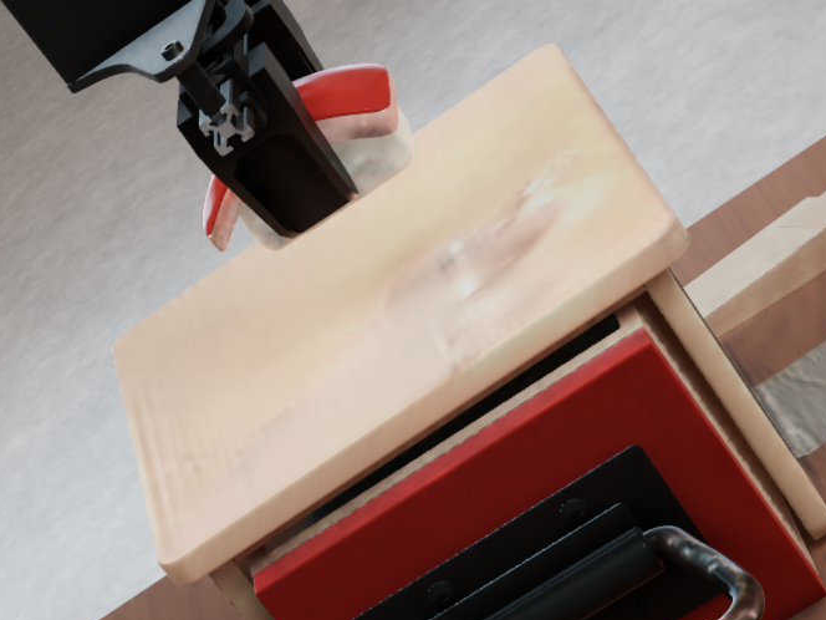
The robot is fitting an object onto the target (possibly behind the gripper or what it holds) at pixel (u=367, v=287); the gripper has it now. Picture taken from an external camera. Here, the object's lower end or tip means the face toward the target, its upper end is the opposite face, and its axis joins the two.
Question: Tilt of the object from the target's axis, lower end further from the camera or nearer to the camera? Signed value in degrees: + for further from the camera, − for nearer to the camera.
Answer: -2
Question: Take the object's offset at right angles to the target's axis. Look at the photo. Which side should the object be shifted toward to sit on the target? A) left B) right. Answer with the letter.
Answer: A
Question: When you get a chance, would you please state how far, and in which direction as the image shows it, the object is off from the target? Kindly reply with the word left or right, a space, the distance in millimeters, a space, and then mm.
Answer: right 9 mm
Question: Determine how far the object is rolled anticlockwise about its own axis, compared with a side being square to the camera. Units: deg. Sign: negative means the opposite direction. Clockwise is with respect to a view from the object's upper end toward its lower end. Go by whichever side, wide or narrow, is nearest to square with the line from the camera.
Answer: -12
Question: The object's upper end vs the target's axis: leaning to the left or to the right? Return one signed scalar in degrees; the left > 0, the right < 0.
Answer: +1
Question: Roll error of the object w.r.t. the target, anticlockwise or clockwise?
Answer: clockwise
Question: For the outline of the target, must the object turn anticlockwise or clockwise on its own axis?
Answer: anticlockwise
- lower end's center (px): (341, 192)
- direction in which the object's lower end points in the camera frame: [0.58, 0.71, 0.40]
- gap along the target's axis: 27 mm
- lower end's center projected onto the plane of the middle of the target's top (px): (396, 269)
